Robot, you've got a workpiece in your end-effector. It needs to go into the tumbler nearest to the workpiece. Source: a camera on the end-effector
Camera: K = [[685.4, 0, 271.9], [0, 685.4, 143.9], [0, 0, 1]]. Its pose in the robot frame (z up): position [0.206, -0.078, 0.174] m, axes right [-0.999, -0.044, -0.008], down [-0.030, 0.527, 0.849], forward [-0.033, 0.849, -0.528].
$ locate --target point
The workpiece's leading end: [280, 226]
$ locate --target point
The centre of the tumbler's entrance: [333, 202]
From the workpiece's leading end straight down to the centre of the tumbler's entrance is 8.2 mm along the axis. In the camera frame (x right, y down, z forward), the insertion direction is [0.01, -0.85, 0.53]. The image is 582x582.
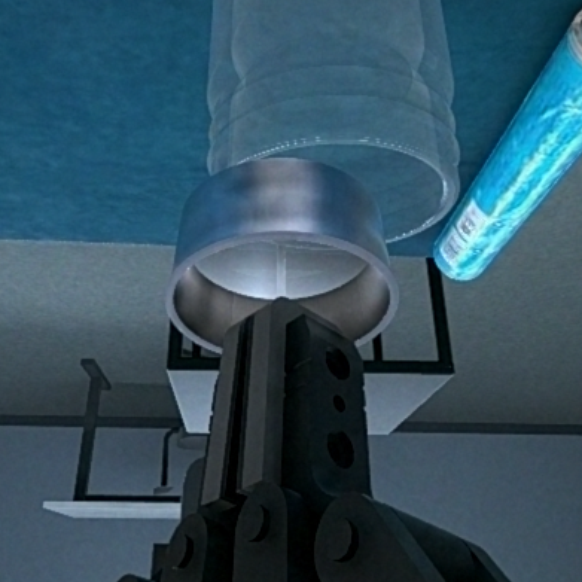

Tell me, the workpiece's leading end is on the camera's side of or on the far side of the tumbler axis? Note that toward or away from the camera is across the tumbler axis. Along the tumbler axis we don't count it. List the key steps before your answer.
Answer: Leading end at [280, 226], tumbler at [333, 202]
Gap along the axis ≈ 8.2 mm
Pushed straight in, it lands at [280, 196]
Its miss has a component of 7.4 px towards the camera
Scale that way ≈ 1.86 px/mm
Offset = 7.4 / 1.86 = 4.0 mm
Answer: Camera's side
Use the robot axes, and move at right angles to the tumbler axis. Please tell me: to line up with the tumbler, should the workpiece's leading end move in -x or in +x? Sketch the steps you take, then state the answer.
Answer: Move right ≈ 13.0 mm, along [-1.00, -0.10, 0.00]
Move away from the camera ≈ 4.0 mm, along [-0.10, 1.00, 0.00]
x: 13.0 × -1.0 + 4.0 × -0.1 = -13.4 mm
Answer: -x
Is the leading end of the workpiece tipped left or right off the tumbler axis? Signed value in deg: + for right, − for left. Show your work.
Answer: Leading end at [280, 226]
10 mm back along its center line: [281, 261]
If it were straight, that would be at [280, 266]
The difference has a component of 0.9 px right
At about 4.36 px/mm, that's 0.9 / 4.36 = 0.2 mm
Its rear end leans asin(0.2 / 10) = 1° that way, so its leading end points left
Answer: -1
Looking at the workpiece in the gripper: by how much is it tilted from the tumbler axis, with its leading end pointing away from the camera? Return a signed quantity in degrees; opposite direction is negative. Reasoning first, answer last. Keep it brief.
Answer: If it were straight, the workpiece would be seen about 65° from end-on
It's seen about 52° from end-on
Its rear end leans 65 - 52 = 13° towards the camera, so its leading end points away from the camera
Answer: 13
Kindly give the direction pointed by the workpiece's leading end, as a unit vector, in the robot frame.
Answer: [0.00, 0.23, -0.97]
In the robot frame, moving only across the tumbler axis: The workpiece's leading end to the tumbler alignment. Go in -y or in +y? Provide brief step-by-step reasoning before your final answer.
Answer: Move right ≈ 13.0 mm, along [-1.00, -0.10, 0.00]
Move away from the camera ≈ 4.0 mm, along [-0.10, 1.00, 0.00]
y: 13.0 × -0.1 + 4.0 × 1.0 = 2.7 mm
Answer: +y
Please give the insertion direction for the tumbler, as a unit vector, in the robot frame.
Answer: [0.00, 0.00, -1.00]
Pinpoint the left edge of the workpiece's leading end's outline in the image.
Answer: [181, 229]
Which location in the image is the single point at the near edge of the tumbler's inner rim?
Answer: [336, 144]
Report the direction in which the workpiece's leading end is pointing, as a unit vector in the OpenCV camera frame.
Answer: [0.00, -0.70, 0.71]
